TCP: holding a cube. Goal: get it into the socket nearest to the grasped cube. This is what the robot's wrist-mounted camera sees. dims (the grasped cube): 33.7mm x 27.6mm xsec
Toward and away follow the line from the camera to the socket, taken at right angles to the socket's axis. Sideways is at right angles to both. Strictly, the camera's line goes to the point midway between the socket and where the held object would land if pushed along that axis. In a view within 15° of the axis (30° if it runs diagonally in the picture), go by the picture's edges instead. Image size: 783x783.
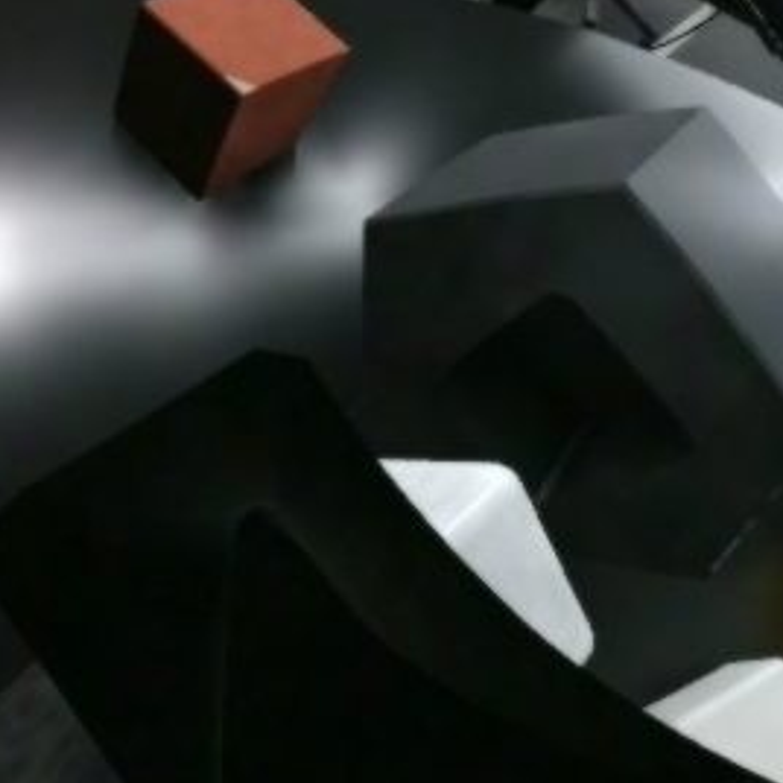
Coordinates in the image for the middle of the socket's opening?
[549, 415]
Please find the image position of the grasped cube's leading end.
[466, 541]
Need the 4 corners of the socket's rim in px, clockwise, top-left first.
[421, 390], [558, 283], [703, 450], [543, 511]
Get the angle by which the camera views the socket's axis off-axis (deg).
49 degrees
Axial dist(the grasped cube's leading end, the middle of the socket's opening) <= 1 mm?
no
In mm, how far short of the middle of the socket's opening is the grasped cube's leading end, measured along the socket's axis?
24.3 mm
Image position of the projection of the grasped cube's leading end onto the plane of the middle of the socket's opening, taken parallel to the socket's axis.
[549, 418]
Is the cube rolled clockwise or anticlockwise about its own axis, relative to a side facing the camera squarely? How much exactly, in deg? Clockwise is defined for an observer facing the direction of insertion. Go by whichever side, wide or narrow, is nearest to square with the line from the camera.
clockwise, 33 degrees
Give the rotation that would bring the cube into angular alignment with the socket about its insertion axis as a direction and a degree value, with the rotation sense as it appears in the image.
anticlockwise 20 deg
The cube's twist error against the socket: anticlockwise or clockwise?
The twist error is clockwise.
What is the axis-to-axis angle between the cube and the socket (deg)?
9 degrees
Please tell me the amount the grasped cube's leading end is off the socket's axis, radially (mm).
0.5 mm
